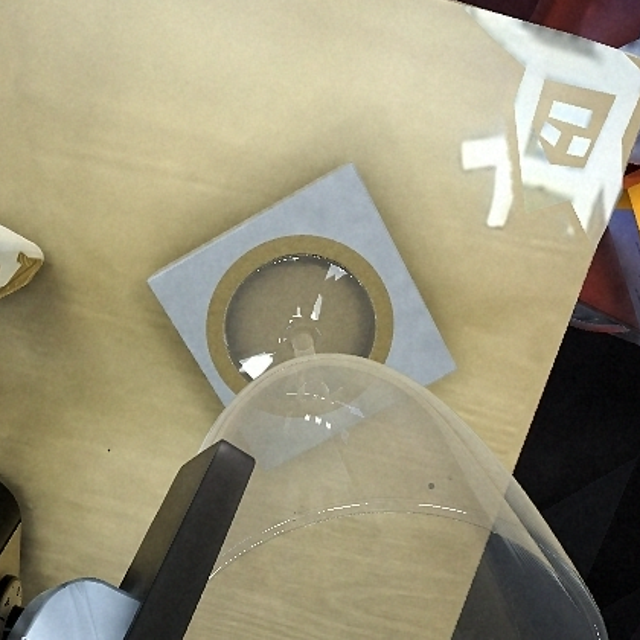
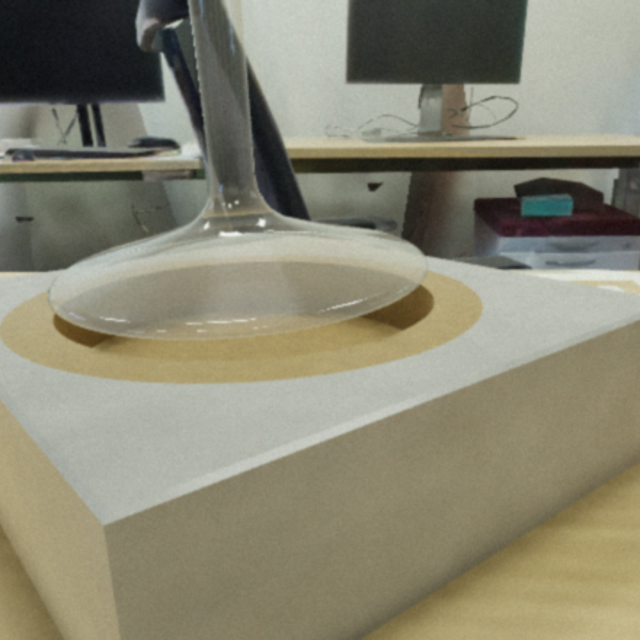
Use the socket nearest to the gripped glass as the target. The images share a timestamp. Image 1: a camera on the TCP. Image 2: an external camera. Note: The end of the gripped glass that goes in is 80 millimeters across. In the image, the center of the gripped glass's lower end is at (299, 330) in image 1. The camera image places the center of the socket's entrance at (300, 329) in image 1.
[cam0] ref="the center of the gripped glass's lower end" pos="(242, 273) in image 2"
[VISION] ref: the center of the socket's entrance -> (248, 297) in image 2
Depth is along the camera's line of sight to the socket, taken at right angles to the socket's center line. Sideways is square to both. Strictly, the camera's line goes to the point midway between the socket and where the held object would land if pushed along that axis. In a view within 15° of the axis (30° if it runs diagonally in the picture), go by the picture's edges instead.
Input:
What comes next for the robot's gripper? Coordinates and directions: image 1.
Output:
Swing the gripped glass's tail end 3° to the right and 2° nearer to the camera, pivoting on its leading end. Shift the gripped glass 1.3 mm further from the camera. Then guide it straight in.
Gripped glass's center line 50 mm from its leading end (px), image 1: (307, 365)
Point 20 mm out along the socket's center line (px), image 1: (304, 339)
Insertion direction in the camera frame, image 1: [-0.04, -0.21, 0.98]
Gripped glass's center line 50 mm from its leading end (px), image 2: (216, 17)
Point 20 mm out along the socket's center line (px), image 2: (242, 205)
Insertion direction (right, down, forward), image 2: [0.02, 0.95, 0.33]
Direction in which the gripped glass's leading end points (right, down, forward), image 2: [0.06, 0.92, 0.39]
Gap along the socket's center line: 5.4 mm
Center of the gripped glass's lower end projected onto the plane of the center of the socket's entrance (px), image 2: (243, 297)
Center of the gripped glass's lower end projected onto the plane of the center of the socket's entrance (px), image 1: (298, 327)
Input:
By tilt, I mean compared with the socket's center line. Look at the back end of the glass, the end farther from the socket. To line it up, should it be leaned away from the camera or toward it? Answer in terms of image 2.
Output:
Away
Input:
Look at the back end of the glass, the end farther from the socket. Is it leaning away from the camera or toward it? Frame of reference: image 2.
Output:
Toward it
